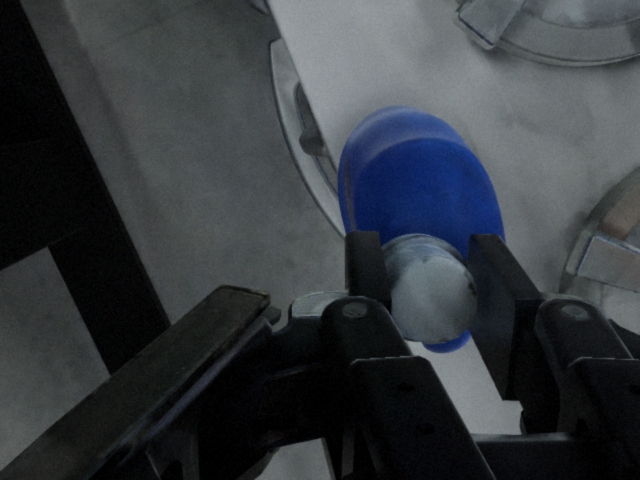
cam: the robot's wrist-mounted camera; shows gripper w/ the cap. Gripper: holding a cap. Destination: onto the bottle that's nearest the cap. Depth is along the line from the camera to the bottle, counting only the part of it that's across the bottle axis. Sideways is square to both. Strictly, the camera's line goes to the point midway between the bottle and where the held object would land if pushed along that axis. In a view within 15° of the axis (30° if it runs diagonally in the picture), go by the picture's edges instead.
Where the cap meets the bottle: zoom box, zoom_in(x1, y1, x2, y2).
zoom_in(300, 190, 520, 410)
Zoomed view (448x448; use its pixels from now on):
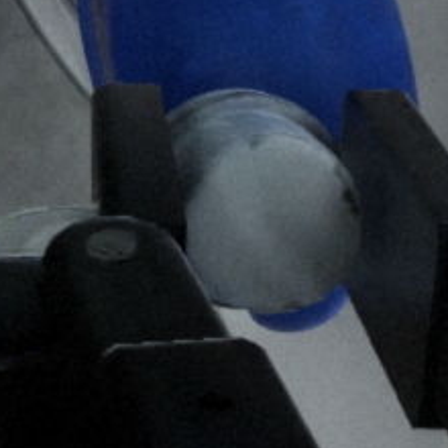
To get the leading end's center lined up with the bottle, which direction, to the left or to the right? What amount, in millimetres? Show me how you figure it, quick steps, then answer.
Leading end at (233, 193), bottle at (290, 157)
Gap along the axis ≈ 5.8 mm
Pushed straight on, it lands at (229, 181)
Its miss has a component of 65.8 px to the left
Scale that way ≈ 8.14 px/mm
Offset = 65.8 / 8.14 = 8.1 mm
Final answer: 8.1 mm right
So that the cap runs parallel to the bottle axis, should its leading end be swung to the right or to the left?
Right
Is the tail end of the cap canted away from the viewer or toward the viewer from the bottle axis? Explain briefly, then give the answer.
Leading end at (233, 193)
20 mm back along its center line: (266, 218)
If it were straight, that would be at (251, 241)
The difference has a component of 13.6 px toward the viewer
At about 9.02 px/mm, that's 13.6 / 9.02 = 1.5 mm
Its tail end leans asin(1.5 / 20) = 4° that way, so its leading end points away from the viewer
Final answer: Toward
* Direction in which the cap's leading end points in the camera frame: [-0.05, -0.07, 1.00]
